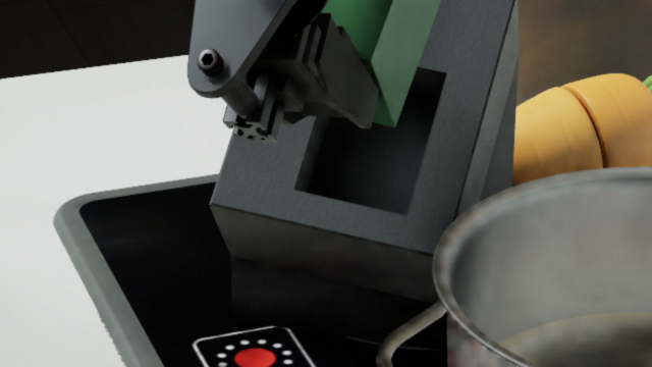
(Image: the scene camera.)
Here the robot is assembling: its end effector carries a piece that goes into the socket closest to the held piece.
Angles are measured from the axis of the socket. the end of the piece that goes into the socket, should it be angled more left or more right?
left
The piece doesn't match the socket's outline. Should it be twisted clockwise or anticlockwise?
anticlockwise
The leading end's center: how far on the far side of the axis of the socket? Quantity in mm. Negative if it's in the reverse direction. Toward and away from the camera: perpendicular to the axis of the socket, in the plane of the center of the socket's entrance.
10
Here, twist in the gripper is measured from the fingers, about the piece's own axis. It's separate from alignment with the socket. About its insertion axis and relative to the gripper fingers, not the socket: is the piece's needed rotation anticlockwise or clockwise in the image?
anticlockwise
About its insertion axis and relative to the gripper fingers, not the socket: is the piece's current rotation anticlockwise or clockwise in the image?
clockwise
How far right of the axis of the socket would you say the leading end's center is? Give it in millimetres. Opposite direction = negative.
4
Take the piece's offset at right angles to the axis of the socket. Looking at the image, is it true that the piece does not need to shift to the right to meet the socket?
Yes
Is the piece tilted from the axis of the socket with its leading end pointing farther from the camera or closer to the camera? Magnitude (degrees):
closer, 2.5°
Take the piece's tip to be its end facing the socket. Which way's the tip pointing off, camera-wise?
Toward the camera.
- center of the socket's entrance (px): (370, 130)
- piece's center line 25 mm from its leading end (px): (353, 5)
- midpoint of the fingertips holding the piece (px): (360, 23)
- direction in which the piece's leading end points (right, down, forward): [0.19, 0.39, 0.90]
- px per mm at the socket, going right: 3.8
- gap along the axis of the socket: 25 mm
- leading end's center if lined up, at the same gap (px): (363, 91)
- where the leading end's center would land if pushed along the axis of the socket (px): (378, 93)
